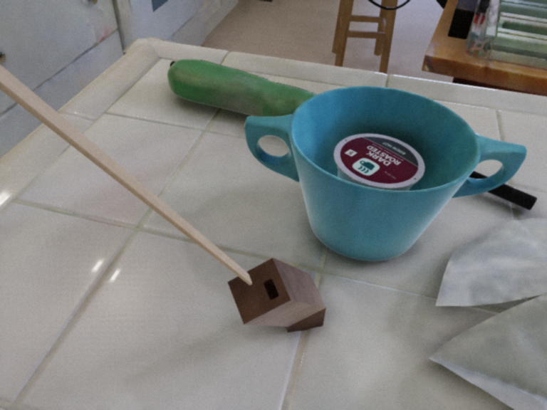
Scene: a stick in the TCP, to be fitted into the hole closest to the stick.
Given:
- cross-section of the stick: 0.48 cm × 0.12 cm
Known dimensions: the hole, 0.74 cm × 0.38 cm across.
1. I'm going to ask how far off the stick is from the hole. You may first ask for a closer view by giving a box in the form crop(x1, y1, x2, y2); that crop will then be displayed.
crop(200, 240, 300, 340)
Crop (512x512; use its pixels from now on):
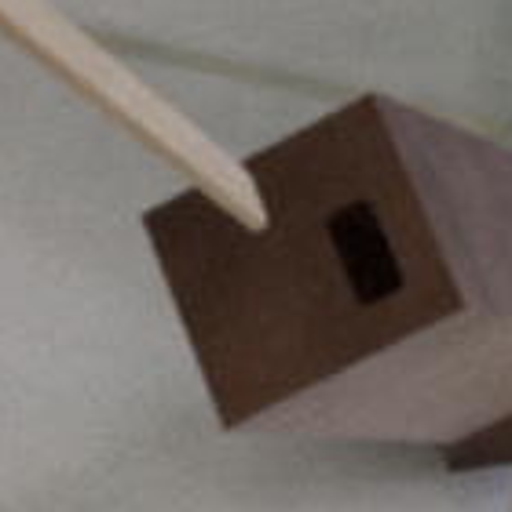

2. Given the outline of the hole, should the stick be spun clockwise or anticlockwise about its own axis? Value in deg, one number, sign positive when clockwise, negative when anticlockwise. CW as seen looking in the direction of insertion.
2

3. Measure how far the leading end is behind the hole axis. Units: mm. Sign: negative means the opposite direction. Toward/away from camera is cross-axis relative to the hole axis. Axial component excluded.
4.3

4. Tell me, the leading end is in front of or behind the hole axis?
Behind

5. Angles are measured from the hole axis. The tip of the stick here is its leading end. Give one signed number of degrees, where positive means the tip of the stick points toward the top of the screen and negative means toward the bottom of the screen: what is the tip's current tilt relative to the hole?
-10

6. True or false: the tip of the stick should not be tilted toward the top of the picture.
False

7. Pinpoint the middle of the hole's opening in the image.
(364, 252)

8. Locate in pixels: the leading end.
(252, 202)

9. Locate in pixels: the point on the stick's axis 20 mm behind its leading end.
(137, 109)

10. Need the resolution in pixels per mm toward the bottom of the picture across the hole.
13.8

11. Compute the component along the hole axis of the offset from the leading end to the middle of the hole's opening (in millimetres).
12.2

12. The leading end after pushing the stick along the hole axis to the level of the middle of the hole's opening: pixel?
(316, 220)

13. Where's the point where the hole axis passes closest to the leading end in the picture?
(302, 236)
